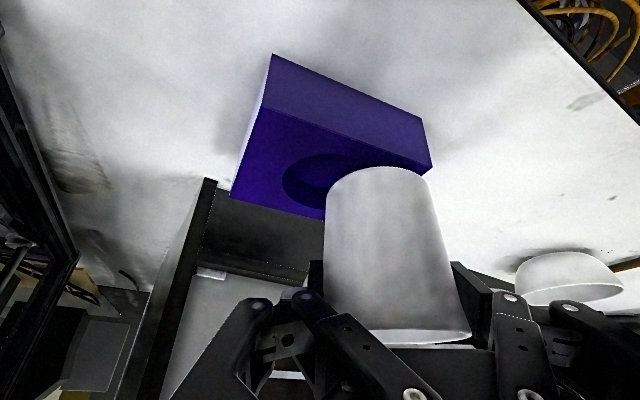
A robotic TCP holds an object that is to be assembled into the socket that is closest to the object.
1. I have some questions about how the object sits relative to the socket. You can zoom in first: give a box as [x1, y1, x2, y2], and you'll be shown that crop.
[230, 50, 580, 400]
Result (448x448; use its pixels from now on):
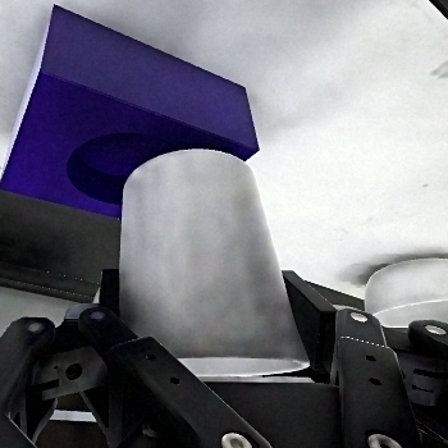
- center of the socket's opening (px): (127, 174)
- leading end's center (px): (187, 184)
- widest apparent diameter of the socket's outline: 123 px
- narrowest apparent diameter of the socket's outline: 72 px
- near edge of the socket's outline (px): (121, 132)
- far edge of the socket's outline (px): (132, 205)
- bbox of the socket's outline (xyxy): [66, 133, 189, 205]
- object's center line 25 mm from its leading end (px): (192, 230)
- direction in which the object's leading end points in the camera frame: [0.01, -0.86, 0.52]
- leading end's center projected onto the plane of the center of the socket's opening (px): (185, 163)
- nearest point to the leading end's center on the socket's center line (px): (127, 194)
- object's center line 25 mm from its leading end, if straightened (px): (191, 229)
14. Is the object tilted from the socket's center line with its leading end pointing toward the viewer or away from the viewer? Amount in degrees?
1.5° toward
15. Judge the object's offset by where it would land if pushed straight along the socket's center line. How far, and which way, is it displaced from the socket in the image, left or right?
30.2 mm right
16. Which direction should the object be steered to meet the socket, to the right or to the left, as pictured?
It should be steered to the left.
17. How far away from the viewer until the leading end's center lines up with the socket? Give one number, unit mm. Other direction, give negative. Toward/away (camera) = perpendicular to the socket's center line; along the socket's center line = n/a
7.4
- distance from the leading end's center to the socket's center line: 31.1 mm
